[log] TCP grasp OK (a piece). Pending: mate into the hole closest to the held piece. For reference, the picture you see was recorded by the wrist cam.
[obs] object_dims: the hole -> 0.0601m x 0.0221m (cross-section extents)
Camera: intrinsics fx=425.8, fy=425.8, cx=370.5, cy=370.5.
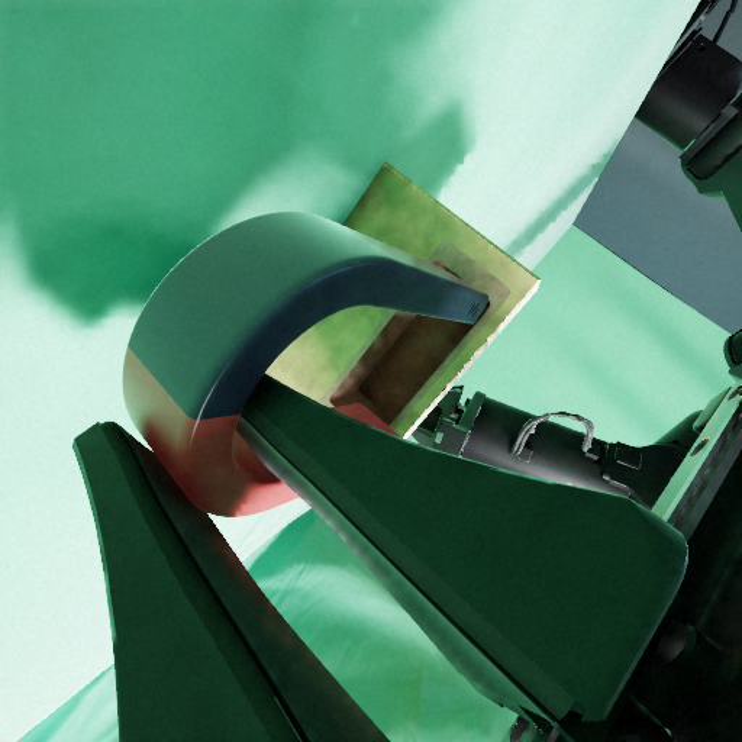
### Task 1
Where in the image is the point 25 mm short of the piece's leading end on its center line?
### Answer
(366, 368)
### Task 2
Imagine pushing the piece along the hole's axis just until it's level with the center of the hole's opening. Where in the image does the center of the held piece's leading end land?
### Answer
(419, 364)
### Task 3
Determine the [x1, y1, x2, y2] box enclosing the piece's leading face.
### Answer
[347, 263, 492, 462]
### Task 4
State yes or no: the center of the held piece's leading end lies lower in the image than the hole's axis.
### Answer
yes
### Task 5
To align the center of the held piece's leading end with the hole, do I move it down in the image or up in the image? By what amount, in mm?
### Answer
2.7 mm up
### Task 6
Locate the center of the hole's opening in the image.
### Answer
(403, 355)
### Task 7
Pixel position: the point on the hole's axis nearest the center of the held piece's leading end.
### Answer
(396, 357)
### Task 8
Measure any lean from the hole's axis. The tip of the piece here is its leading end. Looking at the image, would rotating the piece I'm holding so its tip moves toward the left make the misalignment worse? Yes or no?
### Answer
No
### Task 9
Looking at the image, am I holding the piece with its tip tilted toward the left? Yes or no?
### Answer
No
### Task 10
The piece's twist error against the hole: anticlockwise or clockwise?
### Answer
The twist error is anticlockwise.
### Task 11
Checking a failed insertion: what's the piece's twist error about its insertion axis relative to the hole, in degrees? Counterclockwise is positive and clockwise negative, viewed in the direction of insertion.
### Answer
8°
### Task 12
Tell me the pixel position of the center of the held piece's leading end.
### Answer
(412, 366)
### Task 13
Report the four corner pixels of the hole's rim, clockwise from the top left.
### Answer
(436, 259), (493, 303), (373, 443), (327, 400)
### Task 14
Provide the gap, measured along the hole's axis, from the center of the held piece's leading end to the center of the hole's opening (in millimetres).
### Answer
8.8
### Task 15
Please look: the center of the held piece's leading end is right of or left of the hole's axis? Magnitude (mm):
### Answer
5.1 mm right
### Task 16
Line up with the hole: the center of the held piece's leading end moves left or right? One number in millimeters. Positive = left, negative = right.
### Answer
+5.1
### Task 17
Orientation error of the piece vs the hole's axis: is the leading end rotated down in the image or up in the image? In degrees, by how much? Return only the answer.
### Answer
3° down
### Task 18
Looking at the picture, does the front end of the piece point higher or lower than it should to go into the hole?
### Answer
lower
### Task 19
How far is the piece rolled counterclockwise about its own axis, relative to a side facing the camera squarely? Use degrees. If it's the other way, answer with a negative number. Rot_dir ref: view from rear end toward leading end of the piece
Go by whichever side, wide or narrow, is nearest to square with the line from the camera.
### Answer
-36
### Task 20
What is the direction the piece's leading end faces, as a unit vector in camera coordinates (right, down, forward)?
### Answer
[0.55, -0.03, 0.83]
